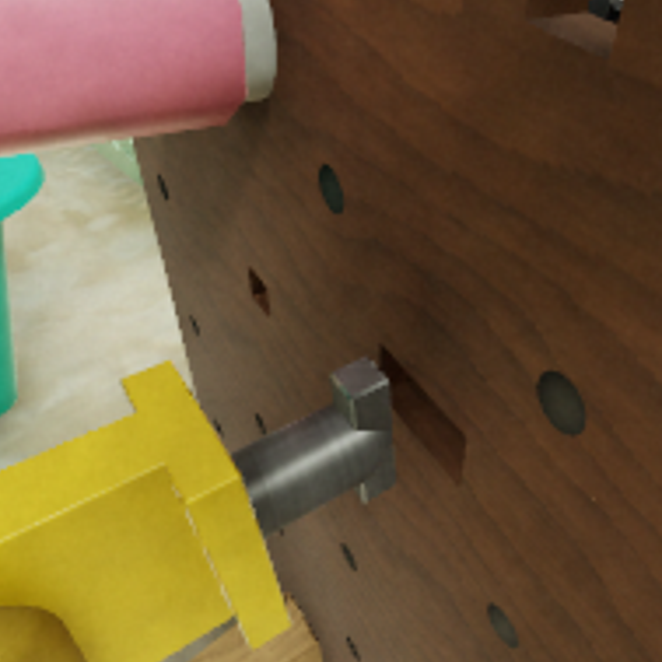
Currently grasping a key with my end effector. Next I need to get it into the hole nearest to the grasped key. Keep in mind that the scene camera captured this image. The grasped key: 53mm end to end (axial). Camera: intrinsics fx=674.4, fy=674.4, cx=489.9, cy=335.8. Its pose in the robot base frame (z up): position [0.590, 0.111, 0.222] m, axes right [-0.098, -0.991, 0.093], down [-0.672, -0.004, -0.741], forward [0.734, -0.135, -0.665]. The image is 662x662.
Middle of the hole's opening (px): (419, 413)
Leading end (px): (383, 423)
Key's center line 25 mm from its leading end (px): (112, 567)
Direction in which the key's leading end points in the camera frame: [0.79, -0.39, 0.48]
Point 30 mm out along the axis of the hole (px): (160, 537)
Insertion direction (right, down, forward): [0.78, -0.34, 0.52]
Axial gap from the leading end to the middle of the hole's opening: 9.3 mm
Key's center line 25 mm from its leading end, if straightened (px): (105, 555)
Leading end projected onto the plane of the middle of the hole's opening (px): (460, 387)
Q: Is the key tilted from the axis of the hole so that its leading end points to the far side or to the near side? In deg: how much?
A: Near side, 3°
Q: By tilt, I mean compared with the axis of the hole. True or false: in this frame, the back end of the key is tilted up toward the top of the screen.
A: False
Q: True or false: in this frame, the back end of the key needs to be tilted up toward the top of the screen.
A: True
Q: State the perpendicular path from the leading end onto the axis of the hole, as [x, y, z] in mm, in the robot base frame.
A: [5.7, 3.9, -10.5]
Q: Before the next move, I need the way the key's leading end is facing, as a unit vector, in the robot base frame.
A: [0.54, -0.84, 0.05]
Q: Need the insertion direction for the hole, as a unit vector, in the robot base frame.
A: [0.54, -0.84, -0.02]
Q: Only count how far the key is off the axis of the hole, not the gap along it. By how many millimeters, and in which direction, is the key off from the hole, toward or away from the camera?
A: 12.5 mm toward the camera
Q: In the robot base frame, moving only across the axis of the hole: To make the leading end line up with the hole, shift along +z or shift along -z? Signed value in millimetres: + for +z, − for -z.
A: -10.5
